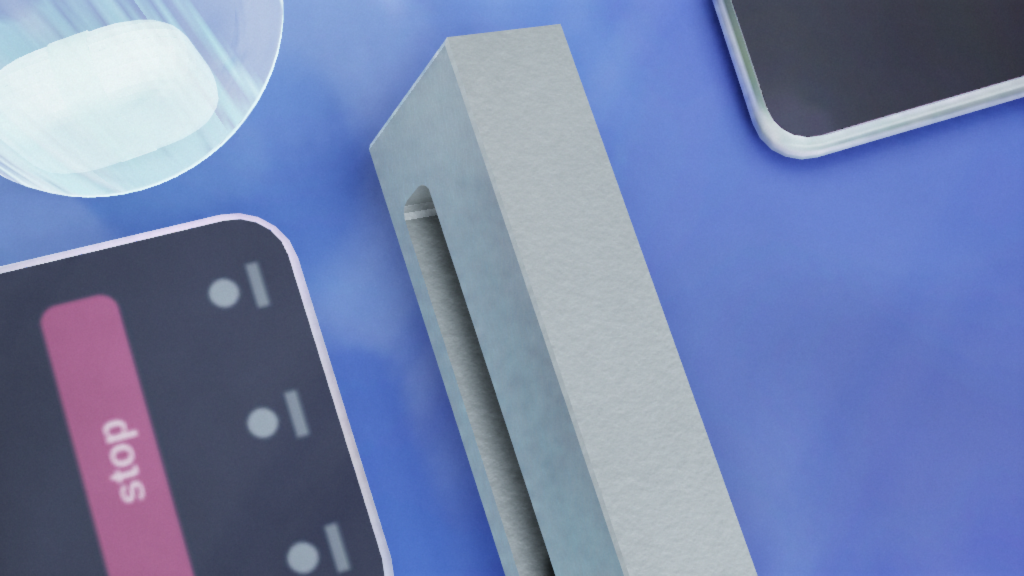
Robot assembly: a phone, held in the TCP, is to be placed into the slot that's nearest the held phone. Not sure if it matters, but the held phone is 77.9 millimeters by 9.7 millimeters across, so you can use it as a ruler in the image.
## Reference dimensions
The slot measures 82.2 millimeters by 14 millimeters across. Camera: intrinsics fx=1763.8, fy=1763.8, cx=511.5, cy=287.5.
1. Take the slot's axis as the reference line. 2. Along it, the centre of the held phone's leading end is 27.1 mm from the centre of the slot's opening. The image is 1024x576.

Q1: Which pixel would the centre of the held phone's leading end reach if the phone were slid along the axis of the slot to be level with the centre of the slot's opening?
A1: [478, 377]

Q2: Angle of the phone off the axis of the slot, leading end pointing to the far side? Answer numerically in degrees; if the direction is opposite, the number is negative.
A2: -11

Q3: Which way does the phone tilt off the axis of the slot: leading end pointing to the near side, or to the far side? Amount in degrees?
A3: near side, 11°

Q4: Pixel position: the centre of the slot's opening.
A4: [478, 396]

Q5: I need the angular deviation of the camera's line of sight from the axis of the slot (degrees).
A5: 65°

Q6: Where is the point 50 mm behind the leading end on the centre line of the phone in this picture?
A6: [56, 485]

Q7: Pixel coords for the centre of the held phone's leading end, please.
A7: [342, 407]

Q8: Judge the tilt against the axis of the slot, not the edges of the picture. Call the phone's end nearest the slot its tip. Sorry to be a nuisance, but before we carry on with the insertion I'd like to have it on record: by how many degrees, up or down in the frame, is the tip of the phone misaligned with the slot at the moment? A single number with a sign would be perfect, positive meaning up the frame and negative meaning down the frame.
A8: +3°

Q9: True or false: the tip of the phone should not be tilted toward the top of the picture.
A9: True

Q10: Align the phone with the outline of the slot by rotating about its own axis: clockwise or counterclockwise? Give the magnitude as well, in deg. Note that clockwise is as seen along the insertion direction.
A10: 0°

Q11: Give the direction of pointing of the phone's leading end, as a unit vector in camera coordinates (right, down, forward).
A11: [0.93, -0.24, 0.29]

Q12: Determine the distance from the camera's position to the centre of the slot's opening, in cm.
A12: 32.3 cm

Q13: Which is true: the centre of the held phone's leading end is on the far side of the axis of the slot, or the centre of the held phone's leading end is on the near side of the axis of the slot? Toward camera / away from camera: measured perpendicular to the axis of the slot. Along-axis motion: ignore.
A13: near side

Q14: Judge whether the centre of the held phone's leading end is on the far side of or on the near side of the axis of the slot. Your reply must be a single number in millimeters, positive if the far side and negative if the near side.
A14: -1.7

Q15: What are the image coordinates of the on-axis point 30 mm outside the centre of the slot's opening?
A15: [327, 430]
